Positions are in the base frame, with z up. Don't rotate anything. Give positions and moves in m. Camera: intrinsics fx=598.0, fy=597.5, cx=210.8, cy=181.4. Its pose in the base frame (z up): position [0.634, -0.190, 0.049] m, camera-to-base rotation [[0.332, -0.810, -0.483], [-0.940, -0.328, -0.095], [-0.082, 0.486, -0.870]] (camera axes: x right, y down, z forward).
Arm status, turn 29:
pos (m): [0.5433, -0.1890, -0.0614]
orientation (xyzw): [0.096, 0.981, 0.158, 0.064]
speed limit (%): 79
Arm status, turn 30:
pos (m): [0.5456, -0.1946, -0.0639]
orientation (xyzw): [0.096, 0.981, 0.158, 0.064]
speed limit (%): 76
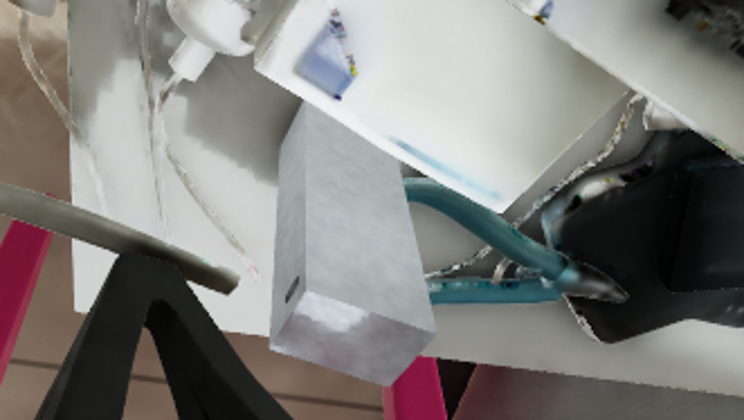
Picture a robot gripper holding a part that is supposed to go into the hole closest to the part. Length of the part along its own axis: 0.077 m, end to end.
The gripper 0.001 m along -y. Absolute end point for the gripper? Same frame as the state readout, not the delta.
[0.5456, -0.1956, -0.0639]

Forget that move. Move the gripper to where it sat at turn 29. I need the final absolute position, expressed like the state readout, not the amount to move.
[0.5433, -0.1890, -0.0614]

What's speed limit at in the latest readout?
76%
